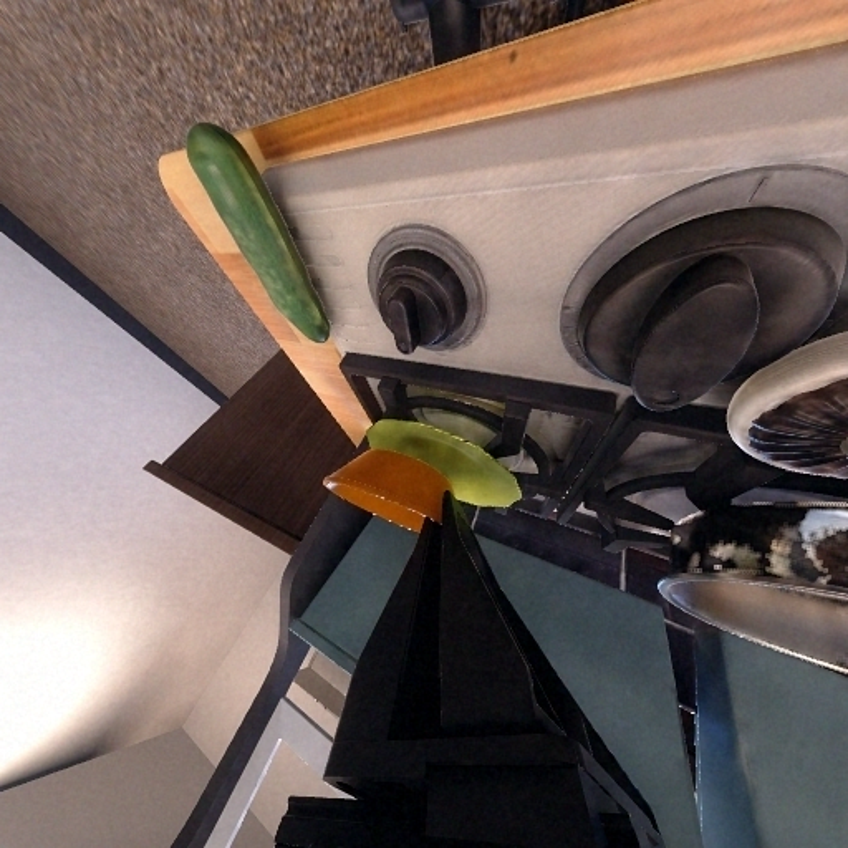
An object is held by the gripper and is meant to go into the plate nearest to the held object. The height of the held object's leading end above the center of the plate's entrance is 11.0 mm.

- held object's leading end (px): (409, 470)
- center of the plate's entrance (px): (438, 470)
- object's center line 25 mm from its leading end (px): (392, 511)
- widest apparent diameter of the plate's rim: 129 px
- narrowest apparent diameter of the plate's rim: 48 px
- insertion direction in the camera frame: [0.40, -0.78, 0.49]
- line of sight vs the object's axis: 74°
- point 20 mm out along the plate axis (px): (425, 499)
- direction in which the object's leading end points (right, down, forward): [0.34, -0.82, 0.45]
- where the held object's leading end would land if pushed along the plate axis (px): (417, 454)
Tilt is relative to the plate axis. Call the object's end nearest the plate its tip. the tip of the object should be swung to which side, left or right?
right
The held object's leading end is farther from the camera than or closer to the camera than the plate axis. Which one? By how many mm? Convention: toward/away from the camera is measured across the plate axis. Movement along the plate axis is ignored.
Hard to tell from this view: somewhere between 13 mm closer and 1 mm closer. I'd look again from closer, or from another side.
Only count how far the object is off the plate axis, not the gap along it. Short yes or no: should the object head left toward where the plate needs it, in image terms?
No
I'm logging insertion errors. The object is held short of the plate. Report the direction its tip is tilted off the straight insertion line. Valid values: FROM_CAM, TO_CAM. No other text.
TO_CAM
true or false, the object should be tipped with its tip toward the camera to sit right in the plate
false
